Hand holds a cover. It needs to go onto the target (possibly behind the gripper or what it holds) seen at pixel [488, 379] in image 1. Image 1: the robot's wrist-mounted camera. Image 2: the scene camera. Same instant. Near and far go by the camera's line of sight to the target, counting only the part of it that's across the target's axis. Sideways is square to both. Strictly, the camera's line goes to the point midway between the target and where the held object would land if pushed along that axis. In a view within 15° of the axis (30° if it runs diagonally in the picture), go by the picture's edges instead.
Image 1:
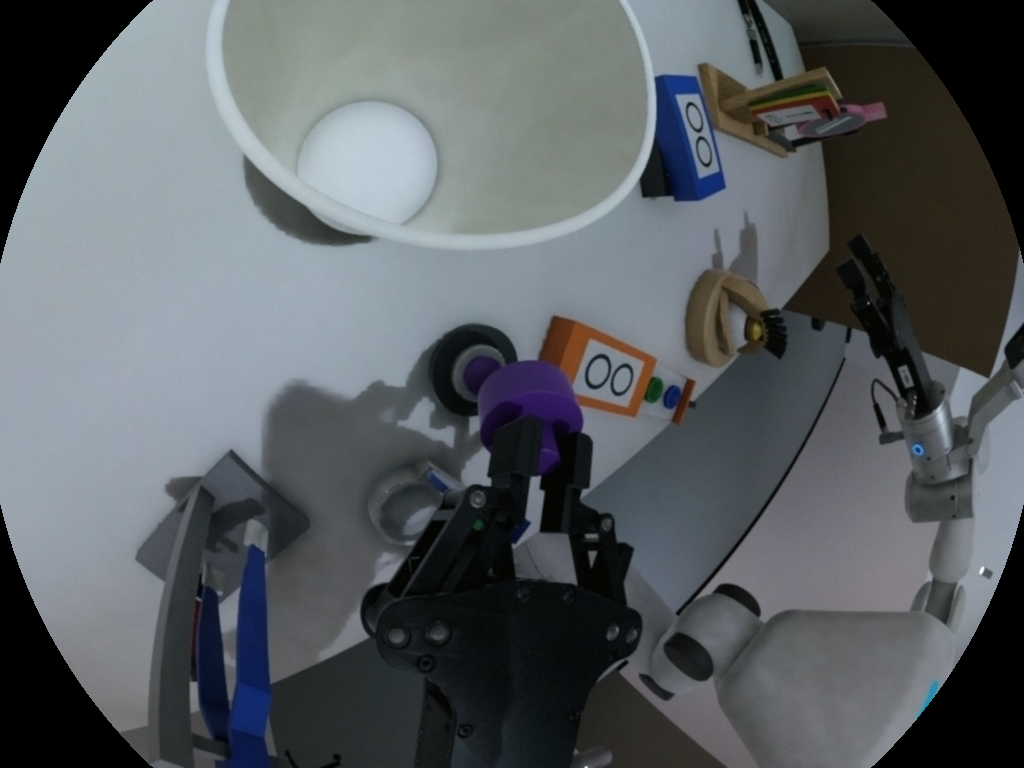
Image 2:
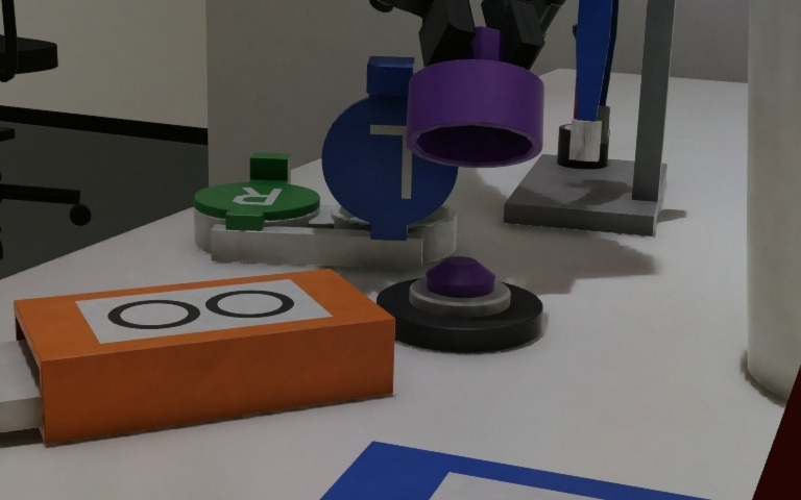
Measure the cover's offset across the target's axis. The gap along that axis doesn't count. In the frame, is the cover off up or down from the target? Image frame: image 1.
up
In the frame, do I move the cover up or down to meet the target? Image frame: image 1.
down
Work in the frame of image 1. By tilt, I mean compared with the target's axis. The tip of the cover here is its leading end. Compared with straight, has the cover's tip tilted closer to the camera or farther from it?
Farther from the camera.
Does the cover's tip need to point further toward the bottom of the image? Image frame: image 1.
Yes
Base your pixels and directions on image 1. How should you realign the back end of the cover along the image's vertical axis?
Tilt it up
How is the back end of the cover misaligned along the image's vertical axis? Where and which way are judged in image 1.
Tilted down
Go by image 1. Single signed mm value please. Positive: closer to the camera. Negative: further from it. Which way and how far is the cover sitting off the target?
2
